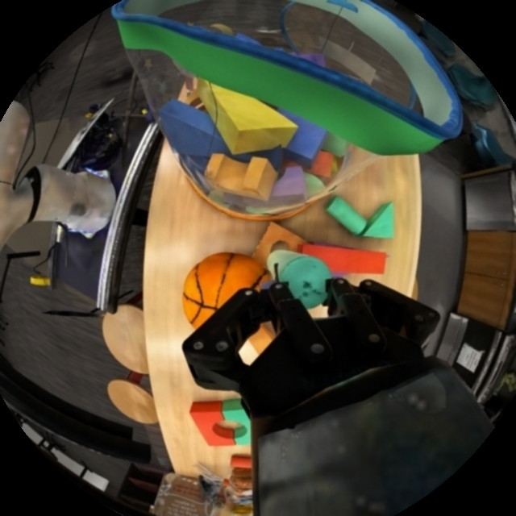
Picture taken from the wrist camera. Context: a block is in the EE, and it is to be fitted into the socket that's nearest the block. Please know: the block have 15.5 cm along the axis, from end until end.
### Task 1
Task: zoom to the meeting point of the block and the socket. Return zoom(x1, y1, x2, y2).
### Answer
zoom(230, 230, 330, 330)
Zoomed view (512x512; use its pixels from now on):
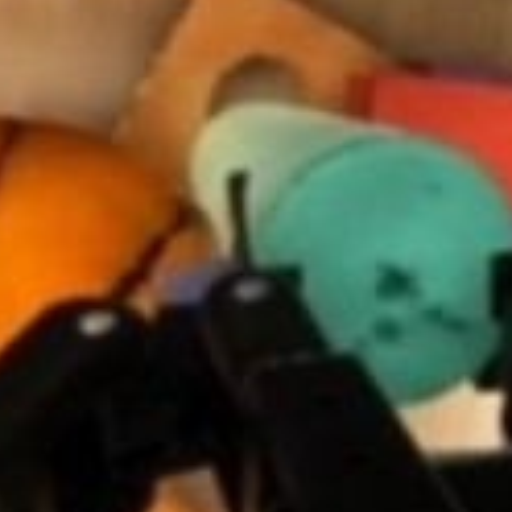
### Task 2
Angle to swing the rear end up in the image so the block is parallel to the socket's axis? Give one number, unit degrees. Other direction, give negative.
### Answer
-1
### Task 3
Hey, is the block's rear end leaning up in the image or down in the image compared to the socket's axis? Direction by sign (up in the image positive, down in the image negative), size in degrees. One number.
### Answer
1
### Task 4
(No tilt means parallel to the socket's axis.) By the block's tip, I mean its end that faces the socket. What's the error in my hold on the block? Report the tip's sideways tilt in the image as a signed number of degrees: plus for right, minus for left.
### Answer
2°
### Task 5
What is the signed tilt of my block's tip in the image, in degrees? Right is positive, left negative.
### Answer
2°
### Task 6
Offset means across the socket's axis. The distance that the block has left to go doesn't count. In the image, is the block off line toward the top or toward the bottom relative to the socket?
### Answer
Toward the bottom
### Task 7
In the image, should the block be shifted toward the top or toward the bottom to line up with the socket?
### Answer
Toward the top
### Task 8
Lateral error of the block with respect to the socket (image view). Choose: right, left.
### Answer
Left
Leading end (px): [257, 168]
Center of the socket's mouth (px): [265, 114]
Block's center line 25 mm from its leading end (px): [268, 176]
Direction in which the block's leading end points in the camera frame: [-0.01, -0.06, 1.00]
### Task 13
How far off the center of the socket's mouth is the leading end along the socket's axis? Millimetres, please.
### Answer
Can't tell exactly from nearly end-on: about 20 to 54 mm. A look from the side would help.
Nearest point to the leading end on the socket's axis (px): [293, 122]
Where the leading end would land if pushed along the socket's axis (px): [233, 153]
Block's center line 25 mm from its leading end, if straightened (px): [272, 178]
